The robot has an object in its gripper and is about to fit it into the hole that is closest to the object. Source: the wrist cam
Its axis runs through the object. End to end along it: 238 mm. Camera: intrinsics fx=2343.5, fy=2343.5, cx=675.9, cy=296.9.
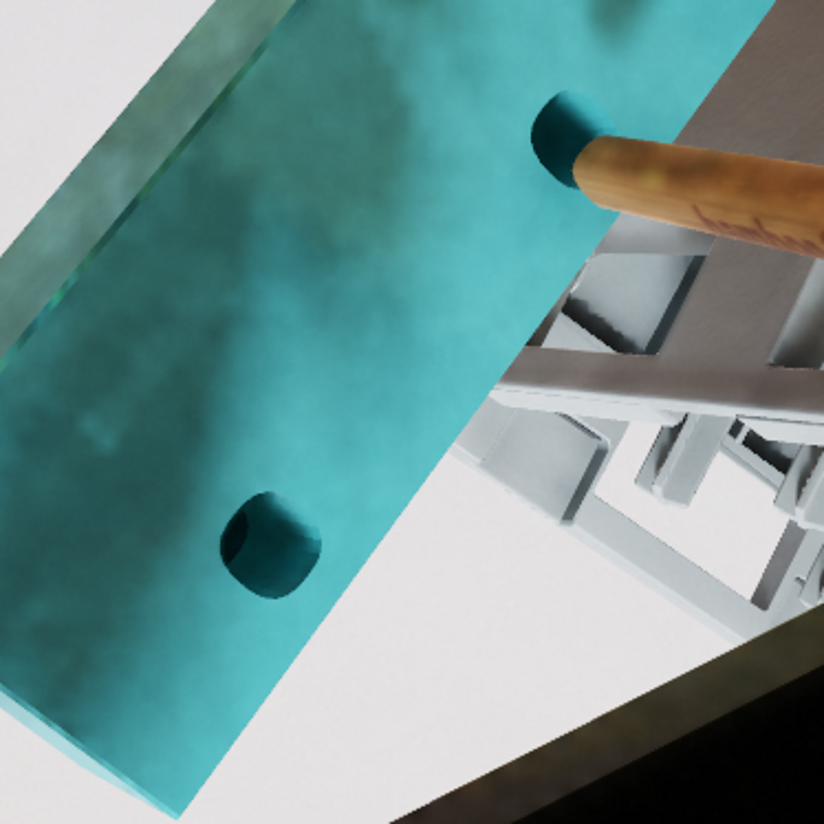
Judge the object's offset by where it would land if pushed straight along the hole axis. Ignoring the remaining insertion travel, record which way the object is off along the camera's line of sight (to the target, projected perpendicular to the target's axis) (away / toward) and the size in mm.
Toward, 3.2 mm
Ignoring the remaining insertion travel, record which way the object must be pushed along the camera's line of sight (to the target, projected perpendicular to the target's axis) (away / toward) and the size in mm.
Away, 3.2 mm
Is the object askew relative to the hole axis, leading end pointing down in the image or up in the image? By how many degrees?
Up, 6 deg
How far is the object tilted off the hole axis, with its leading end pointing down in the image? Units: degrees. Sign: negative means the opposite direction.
-6
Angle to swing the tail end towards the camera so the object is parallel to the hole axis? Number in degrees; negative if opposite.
-7
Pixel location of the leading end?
(602, 171)
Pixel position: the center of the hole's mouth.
(575, 139)
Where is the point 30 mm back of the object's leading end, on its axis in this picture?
(731, 195)
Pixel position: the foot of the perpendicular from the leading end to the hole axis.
(625, 133)
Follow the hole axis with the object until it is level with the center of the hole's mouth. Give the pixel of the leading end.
(552, 175)
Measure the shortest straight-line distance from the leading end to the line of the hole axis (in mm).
4.8 mm
